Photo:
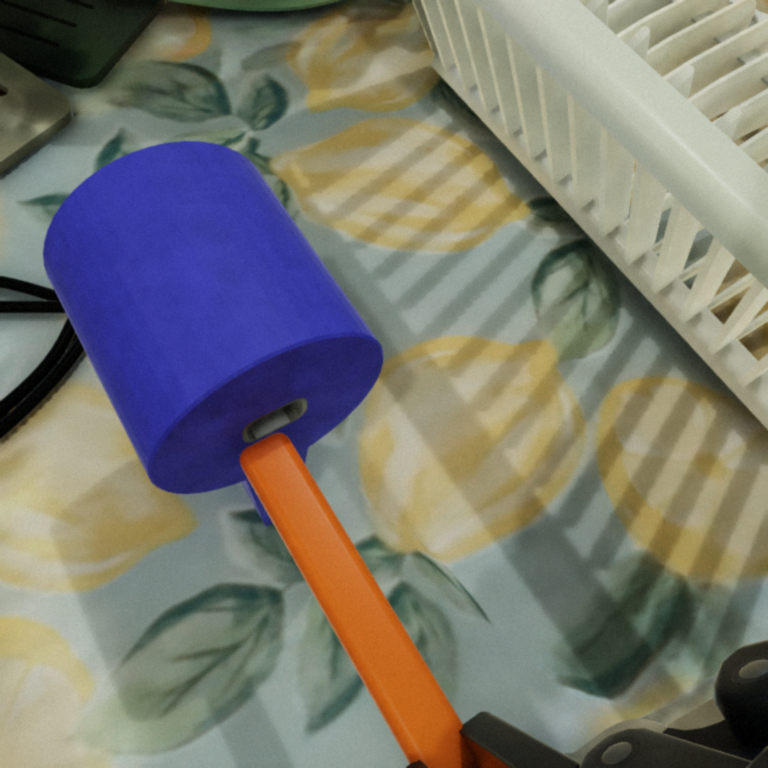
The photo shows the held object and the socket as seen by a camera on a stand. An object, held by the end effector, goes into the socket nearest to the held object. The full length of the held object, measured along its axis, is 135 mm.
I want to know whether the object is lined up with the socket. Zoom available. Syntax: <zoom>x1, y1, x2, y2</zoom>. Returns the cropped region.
<zoom>140, 330, 400, 590</zoom>
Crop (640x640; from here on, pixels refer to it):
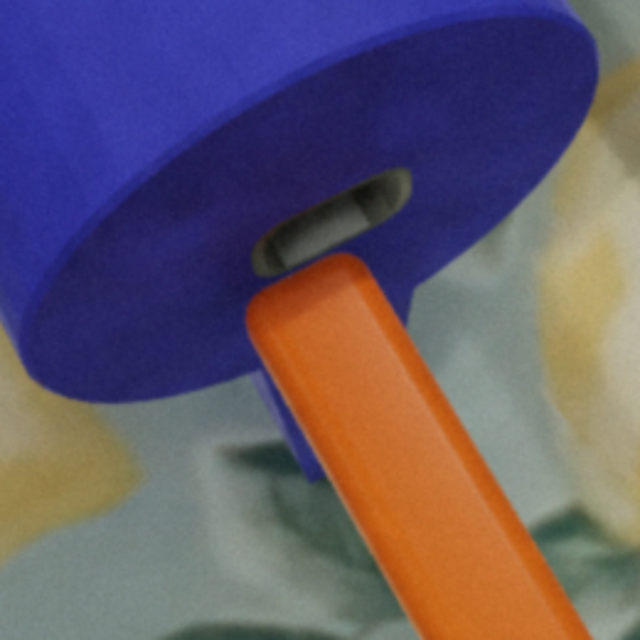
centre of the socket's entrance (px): (333, 222)
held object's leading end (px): (295, 279)
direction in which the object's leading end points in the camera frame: [-0.54, -0.77, 0.34]
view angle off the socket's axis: 68°
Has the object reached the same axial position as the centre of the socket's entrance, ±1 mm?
no
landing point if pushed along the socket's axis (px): (278, 250)
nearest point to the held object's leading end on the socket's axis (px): (350, 251)
